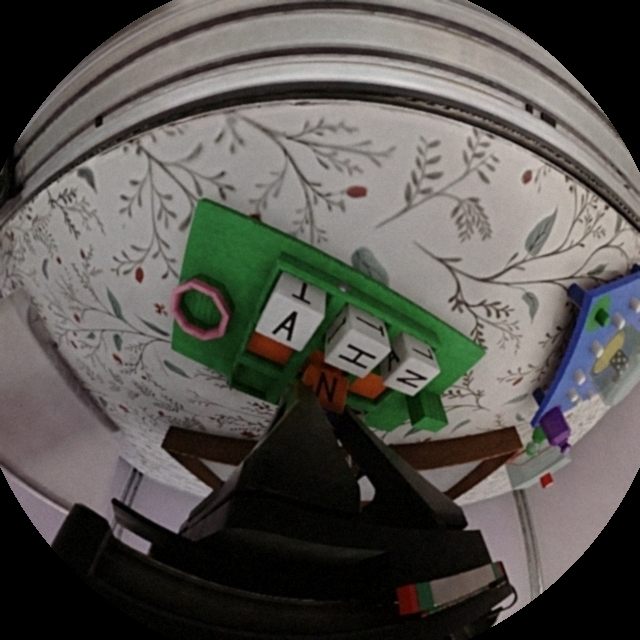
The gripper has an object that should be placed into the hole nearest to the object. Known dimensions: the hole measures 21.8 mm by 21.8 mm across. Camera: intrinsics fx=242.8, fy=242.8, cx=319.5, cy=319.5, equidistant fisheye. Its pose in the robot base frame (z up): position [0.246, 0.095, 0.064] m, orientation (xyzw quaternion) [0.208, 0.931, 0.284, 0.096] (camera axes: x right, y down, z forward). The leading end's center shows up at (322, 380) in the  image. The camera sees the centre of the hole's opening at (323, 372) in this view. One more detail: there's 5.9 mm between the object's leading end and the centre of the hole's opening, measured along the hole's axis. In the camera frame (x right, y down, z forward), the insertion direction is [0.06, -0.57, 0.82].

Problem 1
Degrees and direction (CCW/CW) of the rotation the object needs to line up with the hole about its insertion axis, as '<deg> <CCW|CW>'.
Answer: 6 CW
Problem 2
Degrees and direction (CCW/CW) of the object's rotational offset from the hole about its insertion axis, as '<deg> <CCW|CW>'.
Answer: 6 CCW
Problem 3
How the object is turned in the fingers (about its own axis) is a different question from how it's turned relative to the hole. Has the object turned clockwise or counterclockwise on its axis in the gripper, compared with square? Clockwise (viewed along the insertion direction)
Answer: Counterclockwise
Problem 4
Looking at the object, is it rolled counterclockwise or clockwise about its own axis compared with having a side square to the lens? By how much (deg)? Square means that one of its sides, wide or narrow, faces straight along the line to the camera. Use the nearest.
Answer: Clockwise, 13°
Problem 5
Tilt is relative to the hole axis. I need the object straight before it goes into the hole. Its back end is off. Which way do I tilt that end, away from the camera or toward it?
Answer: Toward the camera.
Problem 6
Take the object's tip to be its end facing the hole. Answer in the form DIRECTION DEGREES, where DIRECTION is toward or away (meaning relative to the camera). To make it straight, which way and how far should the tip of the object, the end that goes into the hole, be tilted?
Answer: away 4
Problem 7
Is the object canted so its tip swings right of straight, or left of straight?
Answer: Right
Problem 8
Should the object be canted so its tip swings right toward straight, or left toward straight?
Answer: Left
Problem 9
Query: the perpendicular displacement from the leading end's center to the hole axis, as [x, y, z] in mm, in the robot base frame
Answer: [0.2, 0.4, 0.0]
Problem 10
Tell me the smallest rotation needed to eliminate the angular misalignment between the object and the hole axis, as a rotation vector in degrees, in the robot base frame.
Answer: [-1, -9, 0]
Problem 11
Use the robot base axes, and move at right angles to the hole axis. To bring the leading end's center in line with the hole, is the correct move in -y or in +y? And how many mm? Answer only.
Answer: +y, 0.4 mm
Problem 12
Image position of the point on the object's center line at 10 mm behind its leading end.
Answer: (318, 397)
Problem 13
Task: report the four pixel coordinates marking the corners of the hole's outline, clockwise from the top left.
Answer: (313, 349), (355, 367), (332, 392), (293, 377)
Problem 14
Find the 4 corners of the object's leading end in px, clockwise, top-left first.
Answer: (311, 361), (350, 377), (333, 397), (298, 383)
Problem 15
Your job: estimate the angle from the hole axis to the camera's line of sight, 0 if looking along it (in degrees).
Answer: 47°
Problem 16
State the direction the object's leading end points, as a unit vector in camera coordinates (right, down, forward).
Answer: [0.21, -0.60, 0.77]
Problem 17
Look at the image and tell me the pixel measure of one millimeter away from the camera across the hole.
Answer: 1.3
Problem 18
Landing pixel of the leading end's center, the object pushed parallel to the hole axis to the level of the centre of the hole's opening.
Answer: (323, 372)
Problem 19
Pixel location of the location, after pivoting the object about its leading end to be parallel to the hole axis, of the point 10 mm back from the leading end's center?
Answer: (321, 396)
